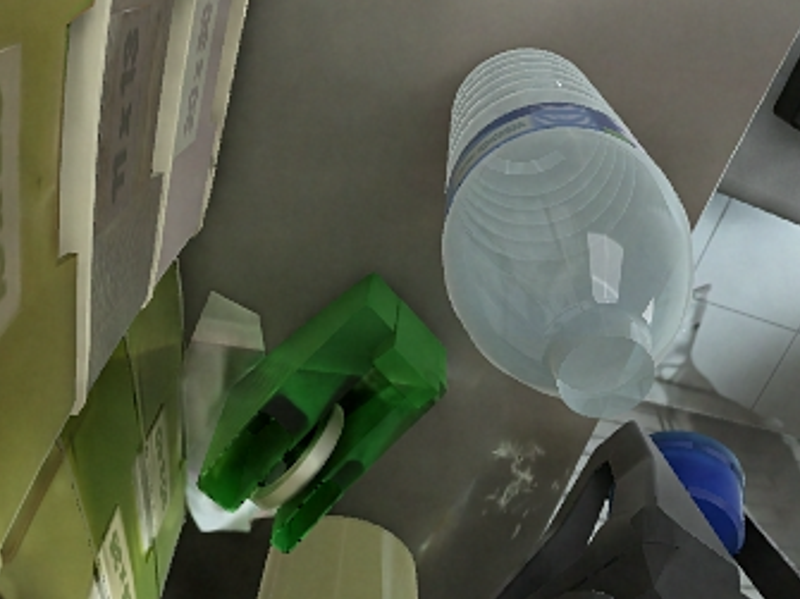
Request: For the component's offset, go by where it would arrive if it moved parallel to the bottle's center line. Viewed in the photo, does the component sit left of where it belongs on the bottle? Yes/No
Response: No
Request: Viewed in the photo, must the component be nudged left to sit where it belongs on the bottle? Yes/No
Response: Yes
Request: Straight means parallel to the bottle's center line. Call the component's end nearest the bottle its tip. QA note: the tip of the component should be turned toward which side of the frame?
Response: Left
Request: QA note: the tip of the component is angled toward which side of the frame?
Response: Right
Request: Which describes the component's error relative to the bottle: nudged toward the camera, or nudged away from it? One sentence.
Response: It's nudged away from the camera.
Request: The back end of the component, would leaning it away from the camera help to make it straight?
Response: Yes
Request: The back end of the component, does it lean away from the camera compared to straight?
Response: No
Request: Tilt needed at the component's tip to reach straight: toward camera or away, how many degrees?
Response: Toward, 5°
